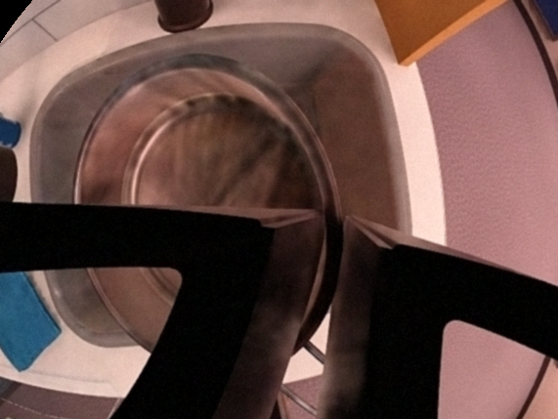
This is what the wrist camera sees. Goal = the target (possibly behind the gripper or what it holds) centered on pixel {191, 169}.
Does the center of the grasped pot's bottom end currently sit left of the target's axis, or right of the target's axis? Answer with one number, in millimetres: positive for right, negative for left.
+13.9
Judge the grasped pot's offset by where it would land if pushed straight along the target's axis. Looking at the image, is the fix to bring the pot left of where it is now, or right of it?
The fix is to bring it left.
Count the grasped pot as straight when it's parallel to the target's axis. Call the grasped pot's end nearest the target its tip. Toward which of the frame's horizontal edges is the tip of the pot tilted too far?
Toward the top edge
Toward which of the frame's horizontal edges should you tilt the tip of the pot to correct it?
Toward the bottom edge
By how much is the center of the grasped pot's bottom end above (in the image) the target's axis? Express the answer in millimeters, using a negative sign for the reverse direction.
-22.5
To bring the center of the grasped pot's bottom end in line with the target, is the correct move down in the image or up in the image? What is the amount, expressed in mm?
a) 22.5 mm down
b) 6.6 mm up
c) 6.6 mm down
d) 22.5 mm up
d
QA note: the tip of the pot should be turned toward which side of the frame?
Left
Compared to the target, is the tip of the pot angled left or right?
Right.
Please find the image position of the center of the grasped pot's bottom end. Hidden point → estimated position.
(208, 216)
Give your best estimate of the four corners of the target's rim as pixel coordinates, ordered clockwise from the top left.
(40, 97), (363, 34), (404, 278), (72, 336)
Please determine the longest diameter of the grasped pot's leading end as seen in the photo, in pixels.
218 px
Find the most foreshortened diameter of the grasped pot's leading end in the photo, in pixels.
189 px
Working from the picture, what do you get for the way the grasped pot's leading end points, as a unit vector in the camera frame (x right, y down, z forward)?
[0.19, -0.24, 0.95]
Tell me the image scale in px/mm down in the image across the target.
2.0
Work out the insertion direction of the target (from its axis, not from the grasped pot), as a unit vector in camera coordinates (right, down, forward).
[-0.20, -0.12, 0.97]
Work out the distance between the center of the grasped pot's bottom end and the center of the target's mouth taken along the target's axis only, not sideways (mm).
30.4 mm
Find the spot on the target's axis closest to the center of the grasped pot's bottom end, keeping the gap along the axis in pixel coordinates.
(173, 158)
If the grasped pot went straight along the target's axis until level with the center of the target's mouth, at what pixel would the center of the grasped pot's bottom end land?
(217, 213)
